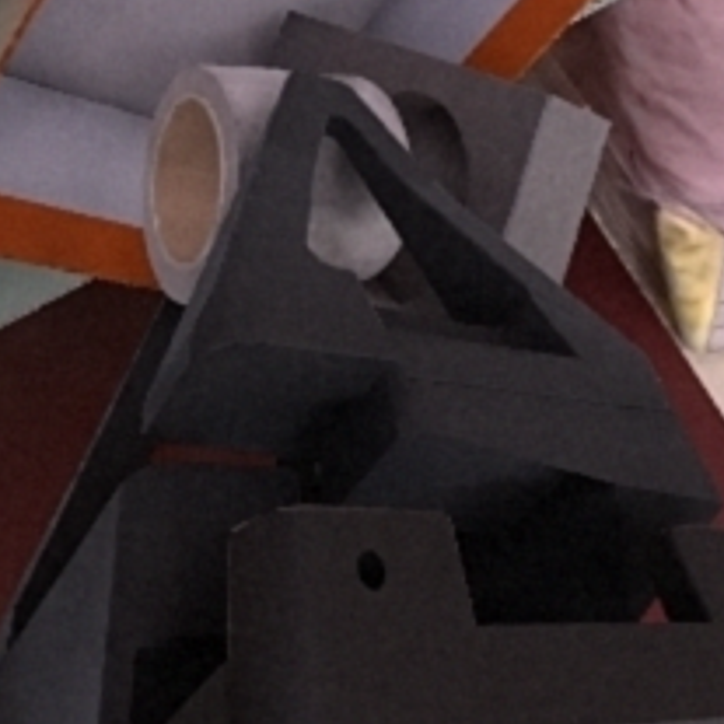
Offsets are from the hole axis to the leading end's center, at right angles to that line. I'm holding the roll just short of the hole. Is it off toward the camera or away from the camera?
It's off toward the camera.
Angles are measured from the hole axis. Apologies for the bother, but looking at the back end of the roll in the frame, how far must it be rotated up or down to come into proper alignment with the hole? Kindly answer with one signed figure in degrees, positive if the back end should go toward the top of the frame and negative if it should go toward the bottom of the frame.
+14.1°
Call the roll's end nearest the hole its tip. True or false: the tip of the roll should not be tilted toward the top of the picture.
True
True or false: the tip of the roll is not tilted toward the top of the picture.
False
